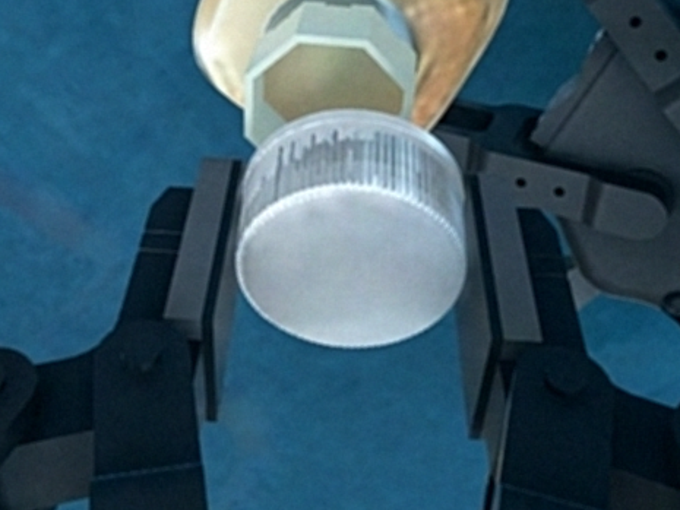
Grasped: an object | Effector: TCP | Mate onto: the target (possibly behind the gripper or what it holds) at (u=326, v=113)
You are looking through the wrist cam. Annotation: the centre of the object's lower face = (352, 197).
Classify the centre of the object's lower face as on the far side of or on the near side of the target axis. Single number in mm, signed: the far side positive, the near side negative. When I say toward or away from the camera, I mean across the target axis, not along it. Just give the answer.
+8.1
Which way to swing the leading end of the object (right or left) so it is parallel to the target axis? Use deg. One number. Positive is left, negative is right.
-4
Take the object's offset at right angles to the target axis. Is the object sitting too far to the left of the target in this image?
No
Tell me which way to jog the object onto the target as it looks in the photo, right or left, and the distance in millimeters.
Left, 6.7 millimeters
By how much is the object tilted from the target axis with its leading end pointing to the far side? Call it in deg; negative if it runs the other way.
-6
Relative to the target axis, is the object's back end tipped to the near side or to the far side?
far side
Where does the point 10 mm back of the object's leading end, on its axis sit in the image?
(350, 239)
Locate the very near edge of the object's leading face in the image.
(369, 109)
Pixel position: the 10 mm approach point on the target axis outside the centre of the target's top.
(320, 143)
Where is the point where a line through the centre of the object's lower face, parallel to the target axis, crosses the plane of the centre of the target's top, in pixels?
(357, 159)
